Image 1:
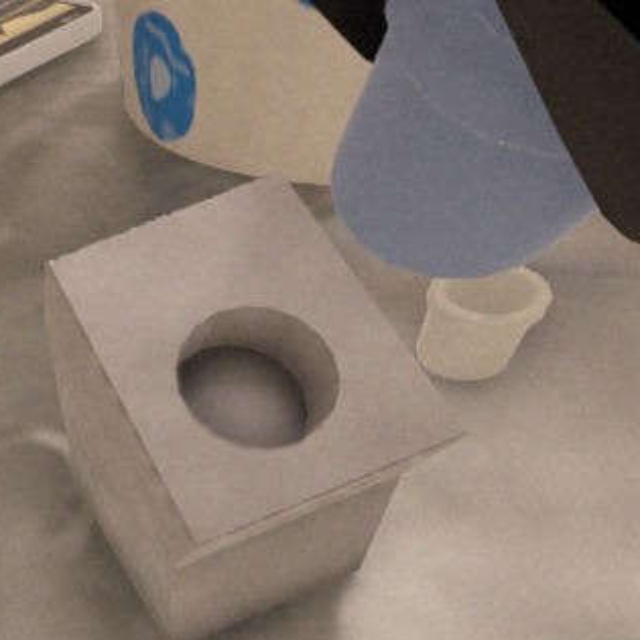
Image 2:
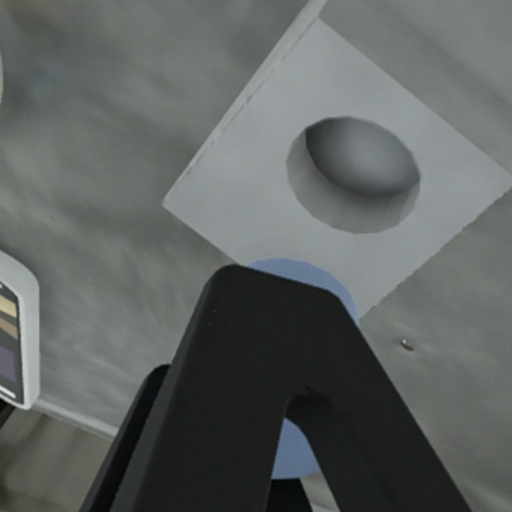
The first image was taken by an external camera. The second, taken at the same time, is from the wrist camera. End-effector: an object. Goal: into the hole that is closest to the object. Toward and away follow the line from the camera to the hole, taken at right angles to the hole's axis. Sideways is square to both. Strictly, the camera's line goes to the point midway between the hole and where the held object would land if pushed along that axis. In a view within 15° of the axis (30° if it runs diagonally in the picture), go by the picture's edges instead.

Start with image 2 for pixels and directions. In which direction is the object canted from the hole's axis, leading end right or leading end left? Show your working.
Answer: Leading end at (290, 310)
10 mm back along its center line: (273, 371)
If it were straight, that would be at (263, 367)
The difference has a component of 9.8 px right
At about 9.05 px/mm, that's 9.8 / 9.05 = 1.1 mm
Its tail end leans asin(1.1 / 10) = 6° that way, so its leading end points left
=> Left
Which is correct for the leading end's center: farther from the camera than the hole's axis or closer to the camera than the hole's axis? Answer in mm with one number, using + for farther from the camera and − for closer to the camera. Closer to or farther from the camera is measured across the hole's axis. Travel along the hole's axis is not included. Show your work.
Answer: Image 2: leading end at (290, 310), hole at (352, 177)
Image 1: leading end at (447, 183), hole at (256, 374)
Let g be the gap along the axis, d the offset away from image 2's camera, and s the offset to the right in image 2
s ≈ -0.2 mm
In image 2 it looks 17.4 mm out along the axis: 0.58 g + 0.82 d = 17.4
In image 1 it looks 3.5 mm across the axis (right is positive): -0.97 d - 0.25 s = 3.5
Solving: g = 35.0 mm, d = -3.6 mm
=> -3.6
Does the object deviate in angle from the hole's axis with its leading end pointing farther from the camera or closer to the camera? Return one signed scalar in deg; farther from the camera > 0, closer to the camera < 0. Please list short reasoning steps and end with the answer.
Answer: Leading end at (290, 310)
10 mm back along its center line: (273, 371)
If it were straight, that would be at (263, 367)
The difference has a component of 0.0 px closer to the camera
At about 6.3 px/mm, that's 0.0 / 6.3 = 0.0 mm
Its tail end leans asin(0.0 / 10) = 0° that way
=> 0
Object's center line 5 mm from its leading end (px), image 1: (487, 131)
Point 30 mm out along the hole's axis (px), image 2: (295, 303)
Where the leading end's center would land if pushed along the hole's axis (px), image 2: (359, 158)
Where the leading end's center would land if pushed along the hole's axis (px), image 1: (278, 392)
